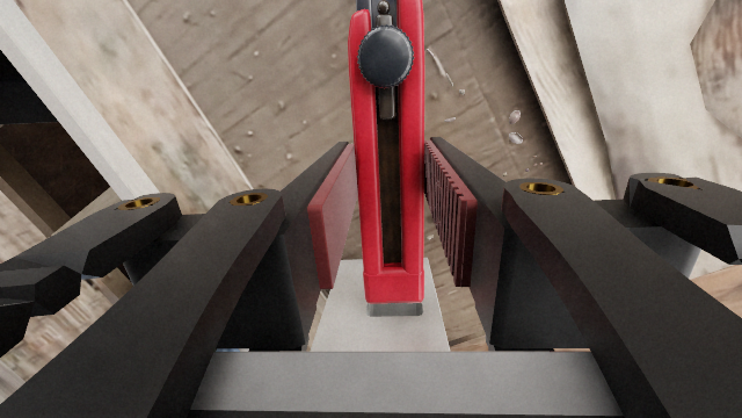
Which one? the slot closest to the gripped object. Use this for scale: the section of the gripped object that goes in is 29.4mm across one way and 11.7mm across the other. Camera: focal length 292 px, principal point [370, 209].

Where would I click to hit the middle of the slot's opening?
[394, 308]
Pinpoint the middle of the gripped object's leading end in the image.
[394, 298]
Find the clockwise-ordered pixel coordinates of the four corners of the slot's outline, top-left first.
[367, 301], [421, 300], [424, 315], [365, 316]
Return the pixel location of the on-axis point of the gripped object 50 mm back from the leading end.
[390, 205]
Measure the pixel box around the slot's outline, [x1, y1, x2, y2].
[365, 300, 424, 316]
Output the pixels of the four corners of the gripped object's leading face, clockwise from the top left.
[366, 292], [421, 291], [423, 304], [365, 305]
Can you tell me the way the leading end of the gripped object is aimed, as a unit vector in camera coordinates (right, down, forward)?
[0.06, 0.94, 0.34]
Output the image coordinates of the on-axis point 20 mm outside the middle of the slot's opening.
[392, 276]
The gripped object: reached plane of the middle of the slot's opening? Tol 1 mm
No
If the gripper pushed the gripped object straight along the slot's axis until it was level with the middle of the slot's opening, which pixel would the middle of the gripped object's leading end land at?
[395, 316]
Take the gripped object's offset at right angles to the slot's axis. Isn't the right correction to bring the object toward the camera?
No
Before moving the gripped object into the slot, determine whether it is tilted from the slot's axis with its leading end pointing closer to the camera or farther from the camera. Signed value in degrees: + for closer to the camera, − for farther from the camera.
-1
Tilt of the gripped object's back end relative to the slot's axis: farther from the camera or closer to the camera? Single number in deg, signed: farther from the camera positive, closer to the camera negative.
-1
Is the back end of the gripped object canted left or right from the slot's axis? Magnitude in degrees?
Right, 1 degree
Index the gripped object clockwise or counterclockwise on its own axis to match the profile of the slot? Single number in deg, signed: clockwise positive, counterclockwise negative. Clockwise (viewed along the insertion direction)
1
